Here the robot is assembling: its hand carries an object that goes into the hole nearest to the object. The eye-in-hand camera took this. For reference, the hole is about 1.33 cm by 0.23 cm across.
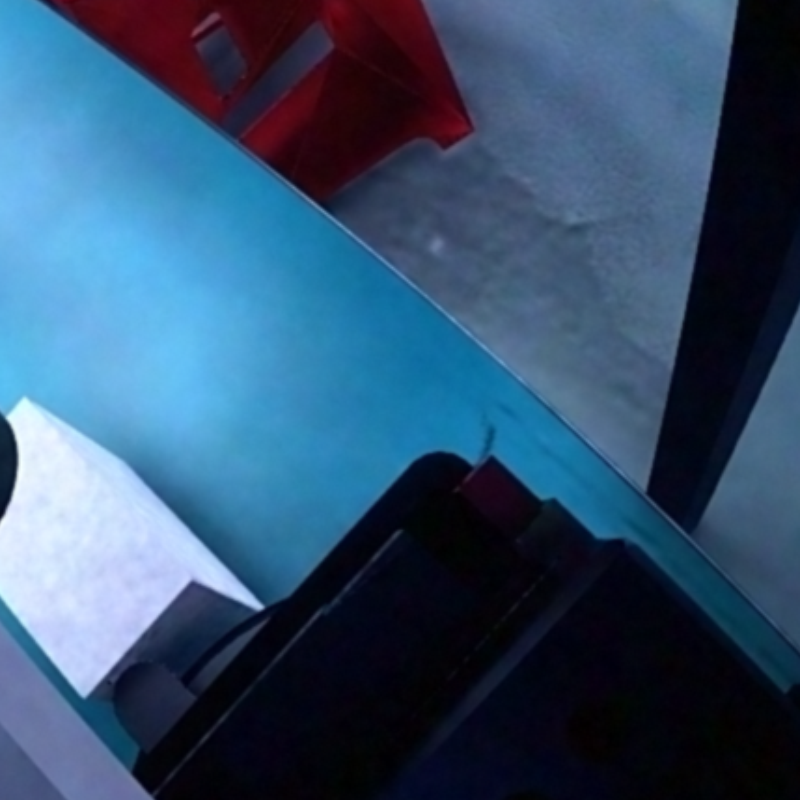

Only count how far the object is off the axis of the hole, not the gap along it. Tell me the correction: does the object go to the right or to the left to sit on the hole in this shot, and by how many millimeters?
To the right, 3 millimeters

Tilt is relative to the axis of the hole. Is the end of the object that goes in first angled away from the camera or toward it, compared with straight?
away

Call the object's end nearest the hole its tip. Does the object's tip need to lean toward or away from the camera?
It needs to lean toward the camera.

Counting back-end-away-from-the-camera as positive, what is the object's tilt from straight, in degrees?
-5 degrees
